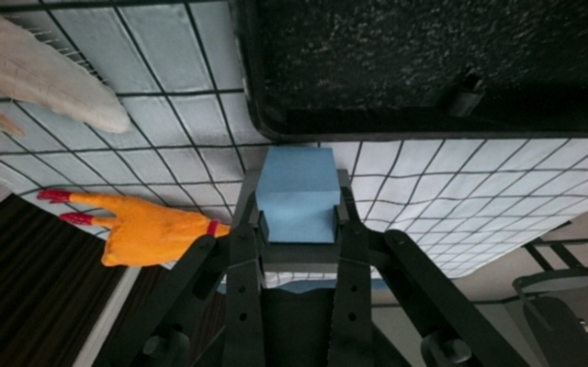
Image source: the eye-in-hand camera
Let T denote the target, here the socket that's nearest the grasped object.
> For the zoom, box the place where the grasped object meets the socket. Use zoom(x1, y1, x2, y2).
zoom(240, 150, 390, 300)
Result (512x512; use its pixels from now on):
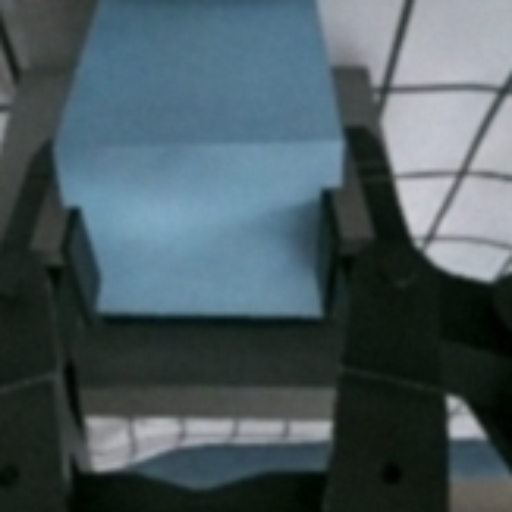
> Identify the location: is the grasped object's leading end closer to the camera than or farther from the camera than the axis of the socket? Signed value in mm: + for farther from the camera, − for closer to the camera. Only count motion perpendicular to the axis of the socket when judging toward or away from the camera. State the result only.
-2.7
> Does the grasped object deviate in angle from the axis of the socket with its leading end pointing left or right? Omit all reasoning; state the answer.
right
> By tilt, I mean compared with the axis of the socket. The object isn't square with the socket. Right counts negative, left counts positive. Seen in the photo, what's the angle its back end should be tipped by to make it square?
-2°
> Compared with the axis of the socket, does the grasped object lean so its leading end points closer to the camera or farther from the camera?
closer
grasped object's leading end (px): (209, 219)
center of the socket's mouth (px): (210, 223)
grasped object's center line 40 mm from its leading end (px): (203, 85)
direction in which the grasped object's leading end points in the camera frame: [0.06, 0.76, 0.65]
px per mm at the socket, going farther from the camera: 3.5
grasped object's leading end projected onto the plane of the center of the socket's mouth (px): (209, 232)
